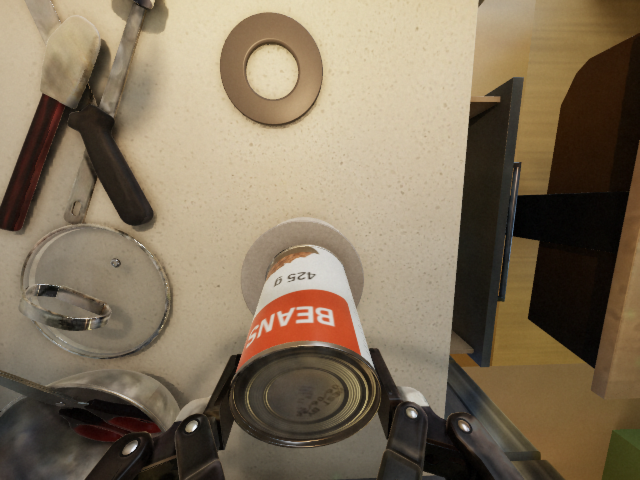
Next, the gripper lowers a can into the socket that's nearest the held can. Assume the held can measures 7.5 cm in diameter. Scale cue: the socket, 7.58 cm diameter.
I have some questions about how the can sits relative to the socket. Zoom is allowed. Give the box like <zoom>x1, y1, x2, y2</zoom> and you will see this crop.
<zoom>180, 130, 460, 410</zoom>
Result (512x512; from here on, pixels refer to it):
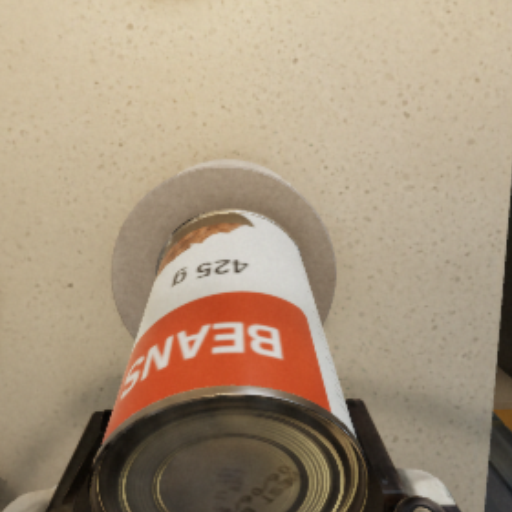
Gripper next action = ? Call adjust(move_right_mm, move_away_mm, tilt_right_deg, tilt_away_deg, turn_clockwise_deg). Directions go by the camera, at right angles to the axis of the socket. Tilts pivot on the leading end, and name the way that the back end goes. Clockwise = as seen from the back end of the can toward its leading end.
adjust(-3.8, 6.3, -2, -13, 0)
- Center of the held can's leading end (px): [232, 275]
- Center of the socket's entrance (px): [224, 278]
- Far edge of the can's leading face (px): [225, 333]
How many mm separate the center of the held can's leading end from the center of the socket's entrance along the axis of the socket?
Can't tell exactly from this far: probably 9 to 33 mm. A closer look would help.
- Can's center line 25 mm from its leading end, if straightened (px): [231, 293]
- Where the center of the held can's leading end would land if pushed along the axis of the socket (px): [232, 267]
